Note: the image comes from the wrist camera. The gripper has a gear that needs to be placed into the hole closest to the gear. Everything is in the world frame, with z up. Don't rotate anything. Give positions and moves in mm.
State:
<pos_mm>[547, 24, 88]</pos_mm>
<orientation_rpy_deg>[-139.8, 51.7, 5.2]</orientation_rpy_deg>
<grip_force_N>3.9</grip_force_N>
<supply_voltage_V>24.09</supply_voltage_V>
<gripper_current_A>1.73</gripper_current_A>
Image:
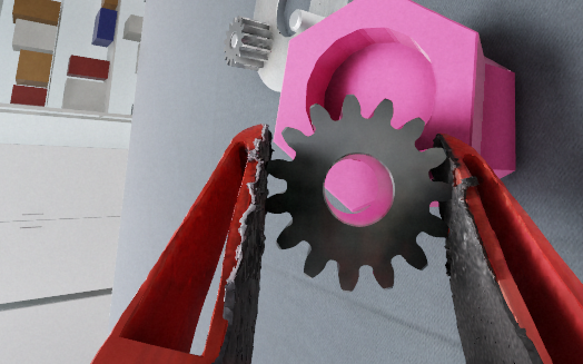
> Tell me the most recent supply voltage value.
24.09 V

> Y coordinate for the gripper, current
24 mm
